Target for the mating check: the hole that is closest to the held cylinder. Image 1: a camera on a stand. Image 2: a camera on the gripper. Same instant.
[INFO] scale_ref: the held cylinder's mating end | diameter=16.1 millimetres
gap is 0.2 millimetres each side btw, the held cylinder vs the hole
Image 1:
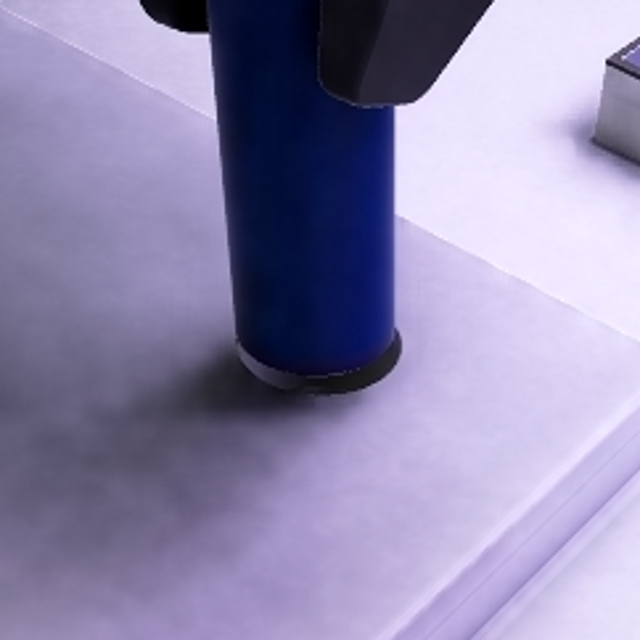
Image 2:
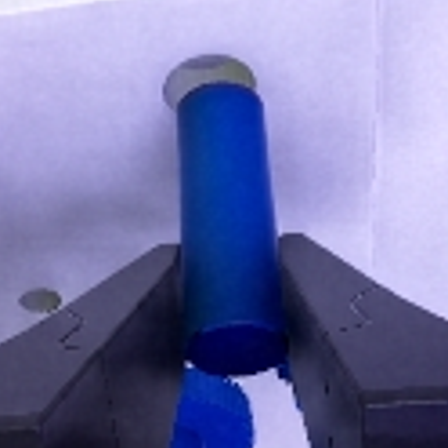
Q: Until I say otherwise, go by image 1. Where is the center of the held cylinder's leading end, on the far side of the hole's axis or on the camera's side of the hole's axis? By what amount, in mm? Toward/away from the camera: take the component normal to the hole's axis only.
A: Camera's side, 2.6 mm
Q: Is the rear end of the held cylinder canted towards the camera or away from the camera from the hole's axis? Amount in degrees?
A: Away, 2°
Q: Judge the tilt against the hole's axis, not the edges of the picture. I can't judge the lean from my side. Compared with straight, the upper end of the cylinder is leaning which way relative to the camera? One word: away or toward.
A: away
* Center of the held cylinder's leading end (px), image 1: (316,330)
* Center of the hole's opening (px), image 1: (319,341)
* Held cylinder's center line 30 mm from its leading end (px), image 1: (304,60)
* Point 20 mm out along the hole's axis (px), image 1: (321,179)
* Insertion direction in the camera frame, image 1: [-0.16, 0.69, 0.71]
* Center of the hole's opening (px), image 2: (209,89)
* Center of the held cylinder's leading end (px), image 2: (220,111)
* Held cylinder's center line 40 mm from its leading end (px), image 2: (232,298)
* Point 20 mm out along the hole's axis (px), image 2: (220,173)
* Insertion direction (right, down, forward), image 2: [-0.10, -0.74, 0.67]
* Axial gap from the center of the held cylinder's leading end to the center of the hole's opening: 3.6 mm
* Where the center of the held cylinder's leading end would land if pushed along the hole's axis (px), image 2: (218,97)
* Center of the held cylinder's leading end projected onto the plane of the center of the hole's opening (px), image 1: (315,357)
